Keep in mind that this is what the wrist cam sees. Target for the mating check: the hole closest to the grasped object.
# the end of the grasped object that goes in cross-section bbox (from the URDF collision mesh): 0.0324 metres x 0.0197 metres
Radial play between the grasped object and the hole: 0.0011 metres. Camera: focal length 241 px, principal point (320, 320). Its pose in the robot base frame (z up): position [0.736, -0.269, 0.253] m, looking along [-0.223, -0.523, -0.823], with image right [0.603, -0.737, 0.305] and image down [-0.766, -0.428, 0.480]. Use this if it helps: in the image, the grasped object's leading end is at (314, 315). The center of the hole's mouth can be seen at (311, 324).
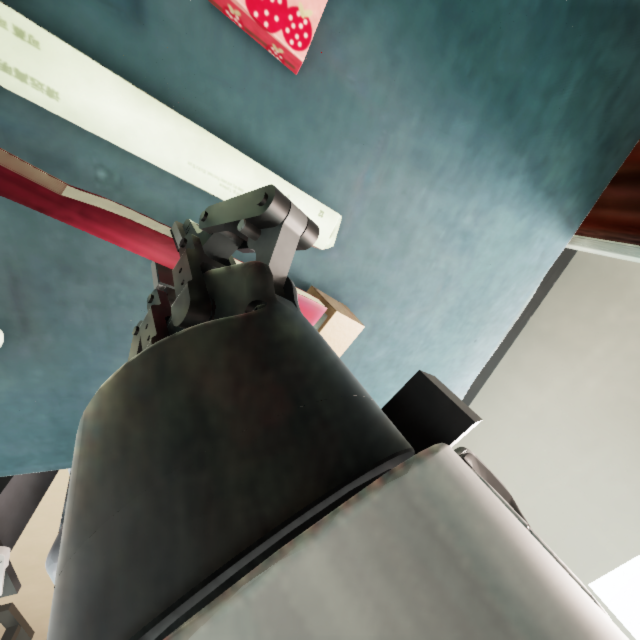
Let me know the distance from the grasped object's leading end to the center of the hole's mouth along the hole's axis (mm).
9.8
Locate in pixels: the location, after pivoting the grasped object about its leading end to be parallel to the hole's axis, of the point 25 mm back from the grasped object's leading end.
(298, 307)
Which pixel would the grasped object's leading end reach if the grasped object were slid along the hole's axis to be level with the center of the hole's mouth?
(320, 317)
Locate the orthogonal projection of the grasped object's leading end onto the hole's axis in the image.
(305, 321)
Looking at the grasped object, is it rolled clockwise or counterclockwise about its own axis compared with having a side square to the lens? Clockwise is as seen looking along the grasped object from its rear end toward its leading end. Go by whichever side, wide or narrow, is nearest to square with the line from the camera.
clockwise
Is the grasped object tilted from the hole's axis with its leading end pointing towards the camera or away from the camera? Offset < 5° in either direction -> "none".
none
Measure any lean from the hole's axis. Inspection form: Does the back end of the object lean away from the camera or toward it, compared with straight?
The back end leans 4° toward the camera.
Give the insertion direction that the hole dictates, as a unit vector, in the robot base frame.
[0.00, -0.97, -0.24]
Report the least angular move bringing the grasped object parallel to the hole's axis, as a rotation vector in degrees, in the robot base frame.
[-4, 0, 1]
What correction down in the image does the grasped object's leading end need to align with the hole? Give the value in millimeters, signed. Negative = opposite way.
10.7
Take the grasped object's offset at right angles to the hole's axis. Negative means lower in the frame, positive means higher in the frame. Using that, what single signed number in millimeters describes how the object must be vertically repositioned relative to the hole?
-10.7 mm
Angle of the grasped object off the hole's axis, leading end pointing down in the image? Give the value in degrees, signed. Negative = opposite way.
-1
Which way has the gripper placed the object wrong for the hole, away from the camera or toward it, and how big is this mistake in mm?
Toward the camera, 8.1 mm.
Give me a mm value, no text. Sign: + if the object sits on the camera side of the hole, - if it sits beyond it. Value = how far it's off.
8.1
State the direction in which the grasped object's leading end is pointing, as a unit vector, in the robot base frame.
[-0.01, -0.95, -0.30]
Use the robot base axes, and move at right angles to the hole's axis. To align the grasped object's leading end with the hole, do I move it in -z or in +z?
-z
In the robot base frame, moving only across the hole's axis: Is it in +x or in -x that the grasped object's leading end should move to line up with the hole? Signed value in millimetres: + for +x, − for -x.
-12.7
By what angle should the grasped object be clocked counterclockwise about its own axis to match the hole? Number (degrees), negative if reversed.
1
